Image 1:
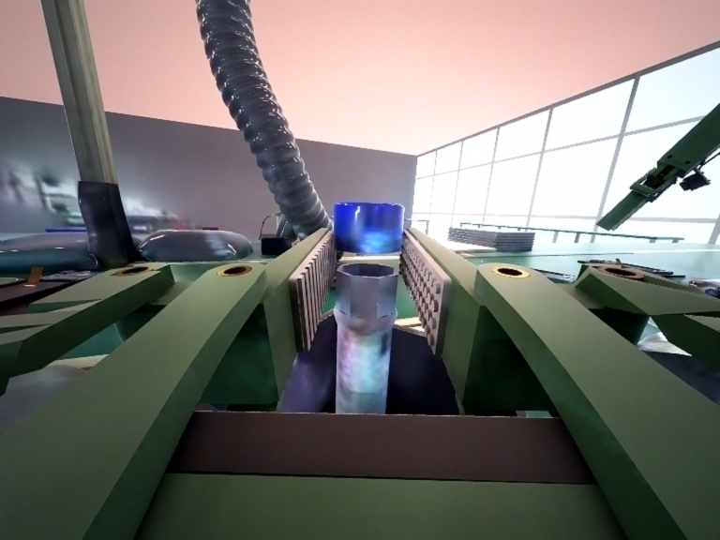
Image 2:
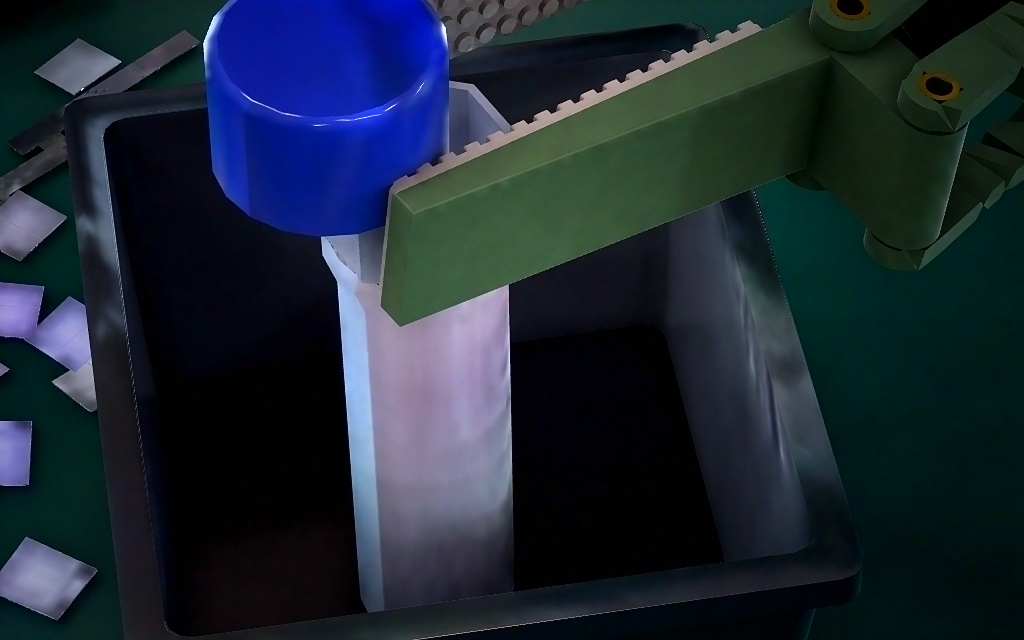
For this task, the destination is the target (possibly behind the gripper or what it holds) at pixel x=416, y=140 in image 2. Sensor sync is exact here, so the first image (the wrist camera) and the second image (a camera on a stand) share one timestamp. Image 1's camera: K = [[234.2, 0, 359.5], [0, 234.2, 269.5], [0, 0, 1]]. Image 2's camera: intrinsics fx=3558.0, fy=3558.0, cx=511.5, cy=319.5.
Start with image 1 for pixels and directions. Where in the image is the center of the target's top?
[367, 269]
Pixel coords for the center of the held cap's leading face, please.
[367, 247]
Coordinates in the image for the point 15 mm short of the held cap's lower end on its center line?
[368, 217]
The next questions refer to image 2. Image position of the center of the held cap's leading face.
[329, 150]
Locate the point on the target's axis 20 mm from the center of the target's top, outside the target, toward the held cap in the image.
[411, 42]
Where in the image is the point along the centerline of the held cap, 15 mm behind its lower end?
[327, 74]
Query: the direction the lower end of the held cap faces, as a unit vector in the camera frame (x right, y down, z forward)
[-0.01, 0.67, 0.74]
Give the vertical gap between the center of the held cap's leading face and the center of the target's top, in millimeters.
8
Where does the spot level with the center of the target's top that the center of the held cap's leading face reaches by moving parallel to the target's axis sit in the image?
[332, 187]
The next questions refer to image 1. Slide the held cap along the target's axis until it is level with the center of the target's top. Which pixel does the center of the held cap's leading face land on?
[366, 262]
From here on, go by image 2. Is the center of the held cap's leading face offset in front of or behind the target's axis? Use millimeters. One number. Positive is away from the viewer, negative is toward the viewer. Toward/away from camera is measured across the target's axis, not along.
-9
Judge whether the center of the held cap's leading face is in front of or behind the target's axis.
In front
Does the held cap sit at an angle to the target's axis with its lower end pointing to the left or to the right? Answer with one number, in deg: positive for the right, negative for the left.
-1
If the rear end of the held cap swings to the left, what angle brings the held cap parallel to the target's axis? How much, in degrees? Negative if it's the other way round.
1
